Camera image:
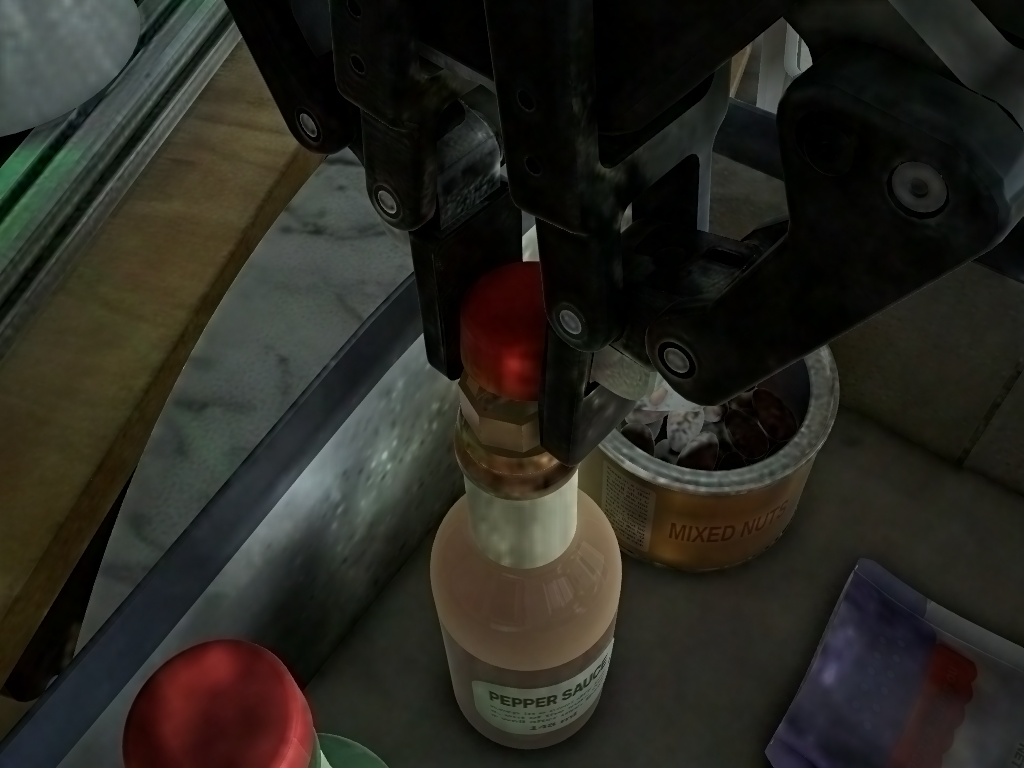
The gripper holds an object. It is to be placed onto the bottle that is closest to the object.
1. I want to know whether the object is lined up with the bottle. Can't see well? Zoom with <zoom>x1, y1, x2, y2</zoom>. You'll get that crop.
<zoom>390, 260, 640, 510</zoom>
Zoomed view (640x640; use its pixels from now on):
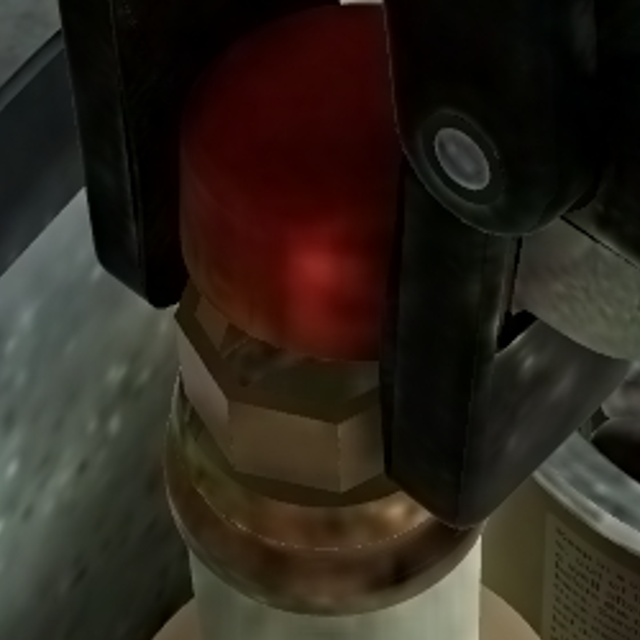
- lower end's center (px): [359, 236]
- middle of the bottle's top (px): [318, 300]
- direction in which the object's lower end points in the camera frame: [0.03, 0.64, 0.77]
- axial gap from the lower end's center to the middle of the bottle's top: 1.9 mm
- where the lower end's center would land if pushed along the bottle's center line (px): [360, 252]
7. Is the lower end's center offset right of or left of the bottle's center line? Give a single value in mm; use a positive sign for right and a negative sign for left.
+3.2
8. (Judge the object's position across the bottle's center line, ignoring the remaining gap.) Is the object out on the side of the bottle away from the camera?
Yes
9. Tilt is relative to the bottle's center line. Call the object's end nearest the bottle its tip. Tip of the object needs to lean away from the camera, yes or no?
Yes
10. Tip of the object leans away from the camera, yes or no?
No
